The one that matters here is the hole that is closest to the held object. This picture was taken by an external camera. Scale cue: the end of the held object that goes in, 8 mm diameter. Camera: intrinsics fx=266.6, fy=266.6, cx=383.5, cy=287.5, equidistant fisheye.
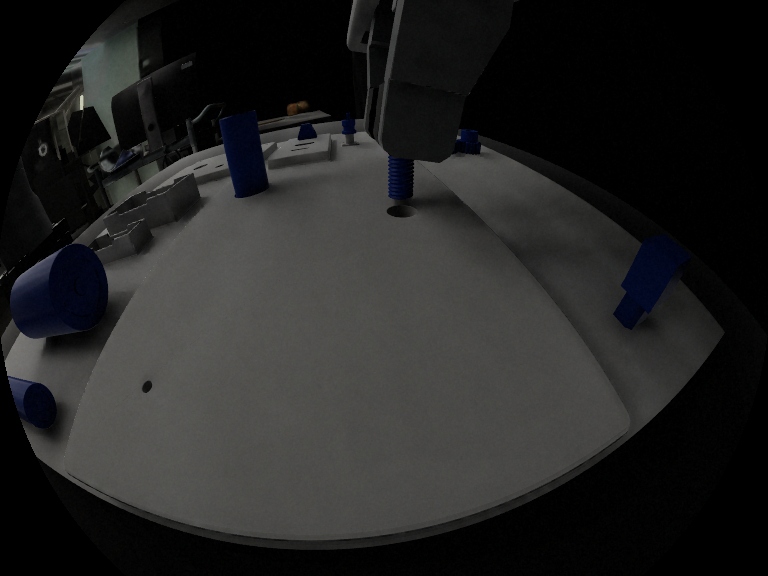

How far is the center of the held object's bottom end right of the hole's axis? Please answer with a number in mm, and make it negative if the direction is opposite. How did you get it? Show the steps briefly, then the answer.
Bottom at [400, 195], hole at [402, 210]
Gap along the axis ≈ 2.1 mm
Pushed straight in, it lands at [400, 201]
Its miss has a component of 1.4 px left
Scale that way ≈ 3.18 px/mm
Offset = 1.4 / 3.18 = 0.4 mm
Answer: -0.4
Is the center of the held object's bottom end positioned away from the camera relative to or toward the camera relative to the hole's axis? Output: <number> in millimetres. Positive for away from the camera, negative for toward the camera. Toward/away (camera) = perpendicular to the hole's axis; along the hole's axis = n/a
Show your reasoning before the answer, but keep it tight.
Bottom at [400, 195], hole at [402, 210]
Gap along the axis ≈ 2.1 mm
Pushed straight in, it lands at [400, 201]
Its miss has a component of 9.1 px away from the camera
Scale that way ≈ 1.23 px/mm
Offset = 9.1 / 1.23 = 7.4 mm
Answer: 7.4
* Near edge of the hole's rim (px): [401, 217]
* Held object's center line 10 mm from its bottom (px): [401, 166]
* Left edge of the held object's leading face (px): [388, 195]
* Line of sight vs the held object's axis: 70°
